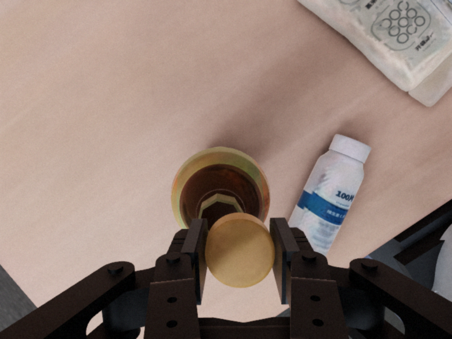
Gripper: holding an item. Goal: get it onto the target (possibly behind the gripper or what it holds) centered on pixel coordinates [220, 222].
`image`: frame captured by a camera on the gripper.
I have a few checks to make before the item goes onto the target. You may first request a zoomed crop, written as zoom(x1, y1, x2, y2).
zoom(150, 130, 310, 290)
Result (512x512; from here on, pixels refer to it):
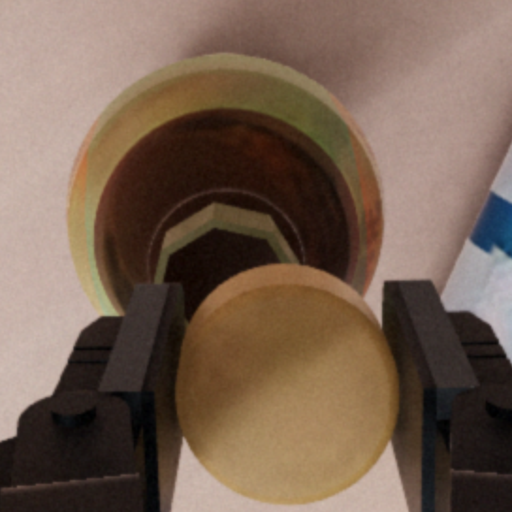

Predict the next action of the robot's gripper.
Tilt the item's rear end 5 degrees away from the camera, pivoting on its leading end. Shift the item 8.3 mm left and 6.4 mm toward the camera. Then guide it straight on.
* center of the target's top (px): [226, 294]
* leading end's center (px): [283, 364]
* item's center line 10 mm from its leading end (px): [285, 385]
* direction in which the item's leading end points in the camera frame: [0.02, -0.06, 1.00]
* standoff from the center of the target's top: 15.9 mm
